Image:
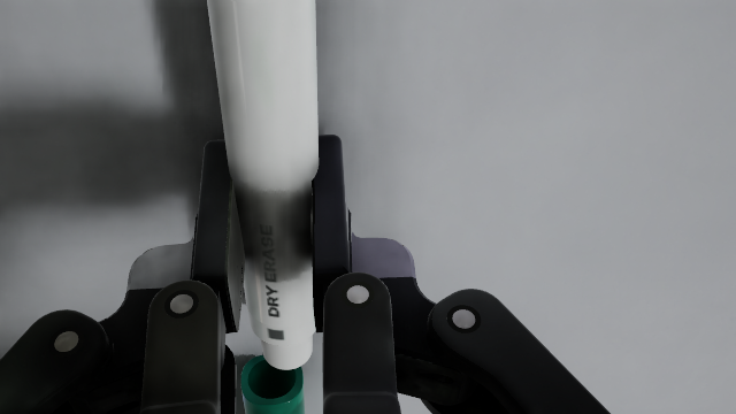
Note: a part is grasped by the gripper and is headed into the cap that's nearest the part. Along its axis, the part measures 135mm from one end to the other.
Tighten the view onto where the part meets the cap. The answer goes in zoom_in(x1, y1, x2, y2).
zoom_in(150, 154, 410, 414)
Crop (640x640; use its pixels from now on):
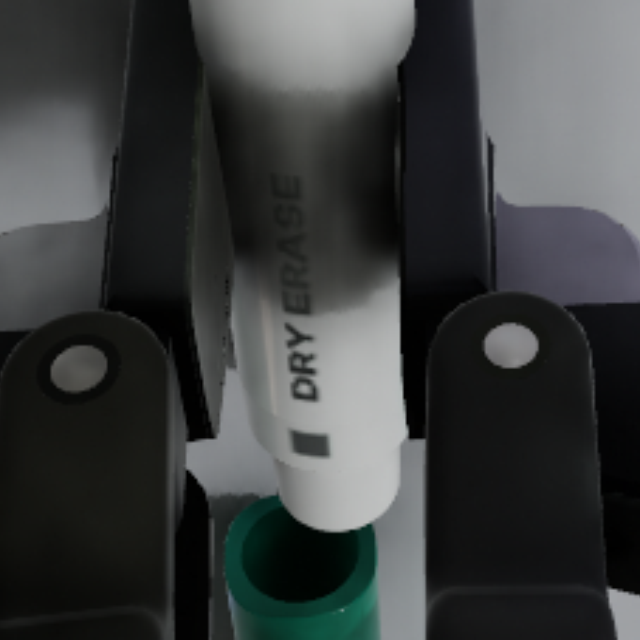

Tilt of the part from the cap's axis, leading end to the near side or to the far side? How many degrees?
0.1° to the near side

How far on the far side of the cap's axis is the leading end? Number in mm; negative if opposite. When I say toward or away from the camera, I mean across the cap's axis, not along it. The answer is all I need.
-8.1

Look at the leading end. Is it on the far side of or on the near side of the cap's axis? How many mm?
8.1 mm to the near side
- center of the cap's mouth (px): (300, 551)
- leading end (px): (339, 484)
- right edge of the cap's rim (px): (359, 544)
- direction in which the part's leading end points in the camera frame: [-0.03, 0.73, 0.68]
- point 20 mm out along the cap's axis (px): (289, 449)
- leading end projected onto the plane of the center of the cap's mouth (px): (348, 604)
